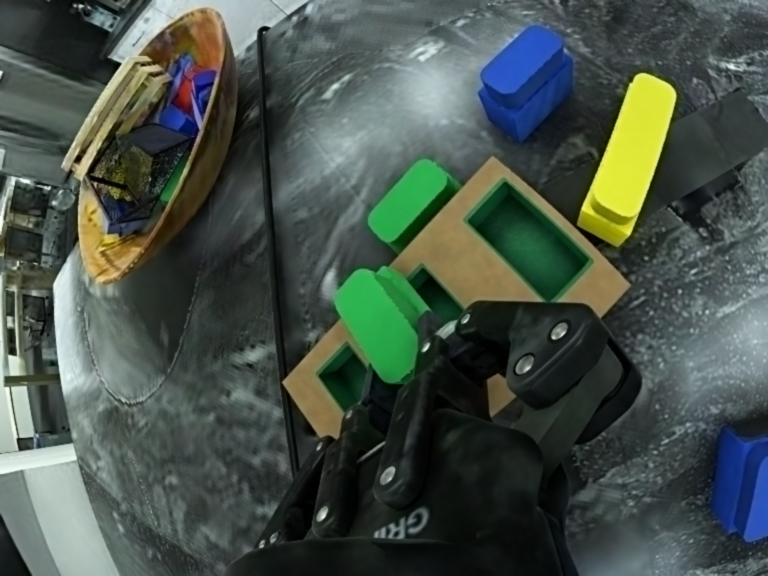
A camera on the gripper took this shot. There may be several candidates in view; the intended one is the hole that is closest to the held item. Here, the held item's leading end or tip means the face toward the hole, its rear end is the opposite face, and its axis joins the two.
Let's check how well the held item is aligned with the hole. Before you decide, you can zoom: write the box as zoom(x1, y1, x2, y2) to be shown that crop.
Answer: zoom(300, 210, 560, 470)
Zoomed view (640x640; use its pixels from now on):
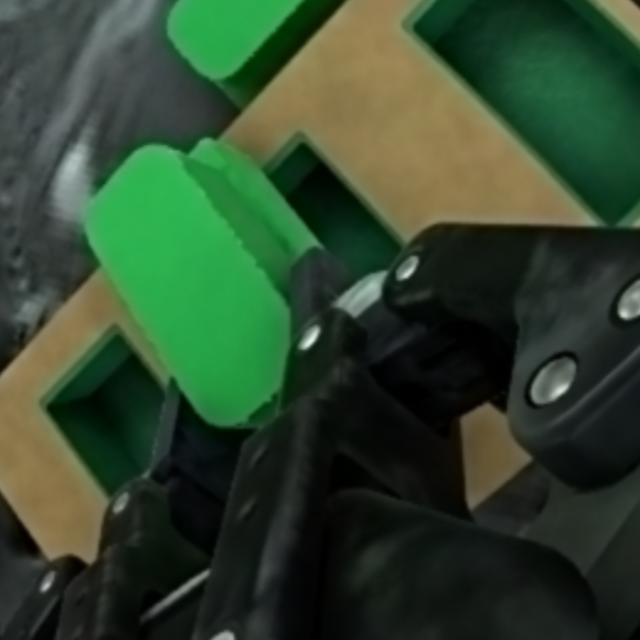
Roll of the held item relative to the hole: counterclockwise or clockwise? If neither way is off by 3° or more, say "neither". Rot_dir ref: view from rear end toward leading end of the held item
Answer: neither
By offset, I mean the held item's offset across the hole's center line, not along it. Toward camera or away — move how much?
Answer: 12.9 mm toward the camera.
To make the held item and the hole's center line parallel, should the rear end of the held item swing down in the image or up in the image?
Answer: Down
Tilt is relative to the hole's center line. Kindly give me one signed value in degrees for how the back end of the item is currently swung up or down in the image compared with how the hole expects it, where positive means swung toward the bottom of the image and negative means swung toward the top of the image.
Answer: -9°
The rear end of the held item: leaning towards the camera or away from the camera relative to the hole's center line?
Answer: Away
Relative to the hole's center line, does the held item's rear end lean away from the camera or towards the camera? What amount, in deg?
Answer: 7° away
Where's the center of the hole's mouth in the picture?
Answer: (344, 288)
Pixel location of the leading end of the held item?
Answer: (276, 297)
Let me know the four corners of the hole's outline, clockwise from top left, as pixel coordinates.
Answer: (303, 140), (490, 345), (384, 439), (211, 235)
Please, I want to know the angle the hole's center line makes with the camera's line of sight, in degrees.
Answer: 17
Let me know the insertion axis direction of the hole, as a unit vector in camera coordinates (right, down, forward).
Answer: [0.44, 0.07, 0.90]
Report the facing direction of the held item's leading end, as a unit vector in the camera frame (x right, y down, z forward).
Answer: [0.55, 0.19, 0.81]
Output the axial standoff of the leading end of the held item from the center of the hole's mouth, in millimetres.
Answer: 10.2
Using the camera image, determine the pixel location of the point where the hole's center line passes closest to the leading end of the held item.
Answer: (331, 289)
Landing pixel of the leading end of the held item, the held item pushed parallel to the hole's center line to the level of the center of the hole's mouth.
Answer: (292, 295)
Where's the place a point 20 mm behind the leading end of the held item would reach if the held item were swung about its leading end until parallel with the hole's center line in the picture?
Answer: (240, 301)
